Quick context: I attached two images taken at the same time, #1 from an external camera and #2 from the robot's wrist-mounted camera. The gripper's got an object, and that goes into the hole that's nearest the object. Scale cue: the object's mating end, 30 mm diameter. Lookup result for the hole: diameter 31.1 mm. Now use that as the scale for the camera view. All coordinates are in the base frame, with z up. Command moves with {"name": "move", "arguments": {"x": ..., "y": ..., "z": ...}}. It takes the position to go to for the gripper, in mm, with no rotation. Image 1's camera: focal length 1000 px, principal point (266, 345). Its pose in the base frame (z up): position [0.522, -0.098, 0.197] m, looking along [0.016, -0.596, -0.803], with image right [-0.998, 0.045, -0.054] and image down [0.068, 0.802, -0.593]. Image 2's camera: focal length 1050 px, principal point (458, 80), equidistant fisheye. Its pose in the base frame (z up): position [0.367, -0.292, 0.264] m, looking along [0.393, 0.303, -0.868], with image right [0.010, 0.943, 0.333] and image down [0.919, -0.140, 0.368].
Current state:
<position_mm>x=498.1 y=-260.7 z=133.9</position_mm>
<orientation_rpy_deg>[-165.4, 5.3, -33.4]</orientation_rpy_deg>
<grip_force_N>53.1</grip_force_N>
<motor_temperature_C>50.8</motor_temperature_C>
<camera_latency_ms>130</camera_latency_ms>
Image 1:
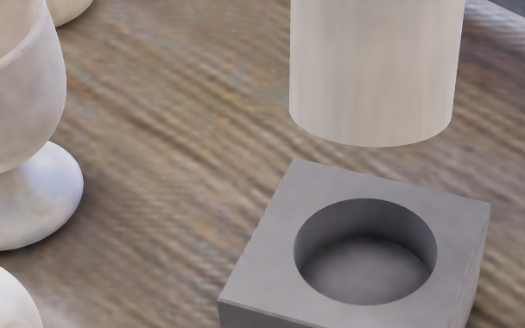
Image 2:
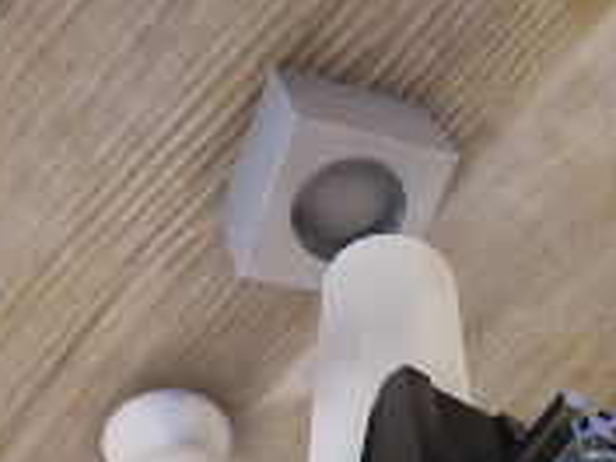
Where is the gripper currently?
x=498.1 y=-260.7 z=133.9
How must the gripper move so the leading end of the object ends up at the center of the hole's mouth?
{"name": "move", "arguments": {"x": 498.1, "y": -260.4, "z": 95.6}}
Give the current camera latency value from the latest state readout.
130 ms
